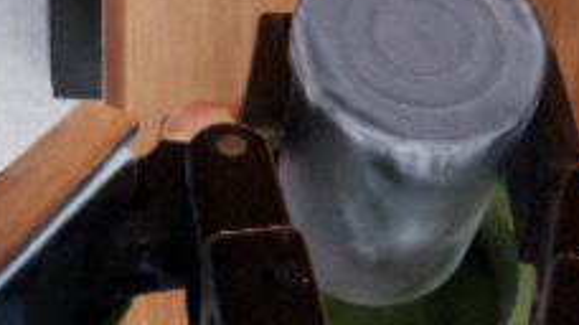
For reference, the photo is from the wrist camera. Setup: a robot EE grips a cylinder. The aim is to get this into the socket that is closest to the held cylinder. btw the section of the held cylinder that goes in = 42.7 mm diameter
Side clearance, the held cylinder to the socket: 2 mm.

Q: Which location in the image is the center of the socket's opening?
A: (409,258)
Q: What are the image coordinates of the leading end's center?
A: (372,206)
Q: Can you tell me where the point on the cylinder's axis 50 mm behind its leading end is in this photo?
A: (411,72)
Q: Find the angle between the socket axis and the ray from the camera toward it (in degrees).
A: 25°
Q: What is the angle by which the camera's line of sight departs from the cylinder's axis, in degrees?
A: 28°
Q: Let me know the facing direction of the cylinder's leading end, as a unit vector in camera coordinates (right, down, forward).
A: [-0.13, 0.64, 0.75]
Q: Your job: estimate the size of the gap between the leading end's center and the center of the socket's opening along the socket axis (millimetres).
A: 4 mm
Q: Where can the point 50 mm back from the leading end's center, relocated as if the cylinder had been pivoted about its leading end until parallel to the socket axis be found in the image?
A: (410,79)
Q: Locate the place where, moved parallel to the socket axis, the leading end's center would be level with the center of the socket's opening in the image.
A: (370,215)
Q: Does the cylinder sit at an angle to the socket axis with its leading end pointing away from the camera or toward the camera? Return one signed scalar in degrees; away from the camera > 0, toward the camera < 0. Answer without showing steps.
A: -2
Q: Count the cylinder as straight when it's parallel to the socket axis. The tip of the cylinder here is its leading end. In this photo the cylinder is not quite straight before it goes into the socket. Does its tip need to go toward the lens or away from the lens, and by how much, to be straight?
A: Away from the lens, 2°
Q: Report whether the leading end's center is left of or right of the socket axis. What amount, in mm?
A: left, 11 mm
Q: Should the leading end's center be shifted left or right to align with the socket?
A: right
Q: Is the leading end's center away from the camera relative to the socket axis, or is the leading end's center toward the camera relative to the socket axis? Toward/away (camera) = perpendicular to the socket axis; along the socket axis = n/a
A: away
